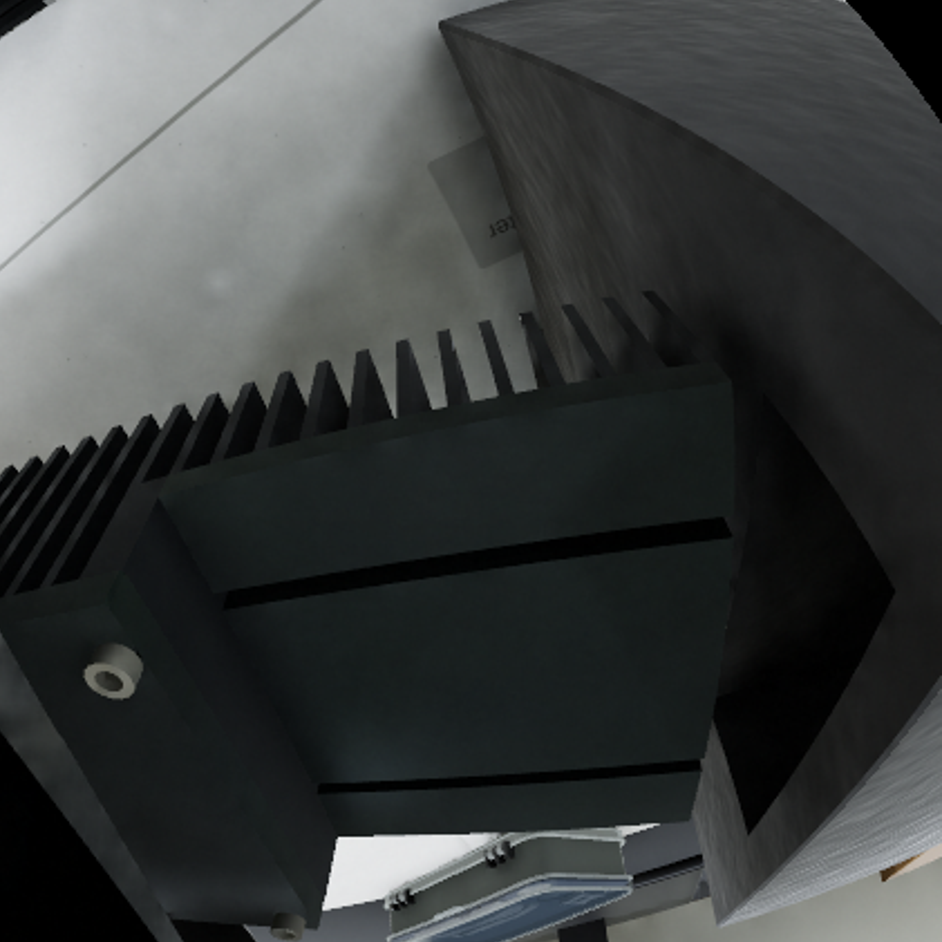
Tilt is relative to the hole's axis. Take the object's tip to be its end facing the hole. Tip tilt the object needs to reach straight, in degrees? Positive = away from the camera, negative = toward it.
+5°
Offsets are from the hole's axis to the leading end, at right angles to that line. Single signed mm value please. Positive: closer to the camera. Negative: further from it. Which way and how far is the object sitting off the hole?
3
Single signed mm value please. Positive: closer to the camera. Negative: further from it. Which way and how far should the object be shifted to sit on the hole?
-3
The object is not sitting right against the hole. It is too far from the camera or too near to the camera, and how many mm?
Too near to the camera, by 3 mm.
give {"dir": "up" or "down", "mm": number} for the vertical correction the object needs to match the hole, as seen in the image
{"dir": "down", "mm": 10}
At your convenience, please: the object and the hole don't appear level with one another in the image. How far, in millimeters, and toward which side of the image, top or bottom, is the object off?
Toward the top, 10 mm
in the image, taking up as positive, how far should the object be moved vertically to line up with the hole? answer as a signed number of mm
-10 mm
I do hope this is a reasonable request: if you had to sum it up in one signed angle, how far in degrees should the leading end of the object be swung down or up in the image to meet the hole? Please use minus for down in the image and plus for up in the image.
+10°
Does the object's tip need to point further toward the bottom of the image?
No
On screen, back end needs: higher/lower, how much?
Lower, 10°
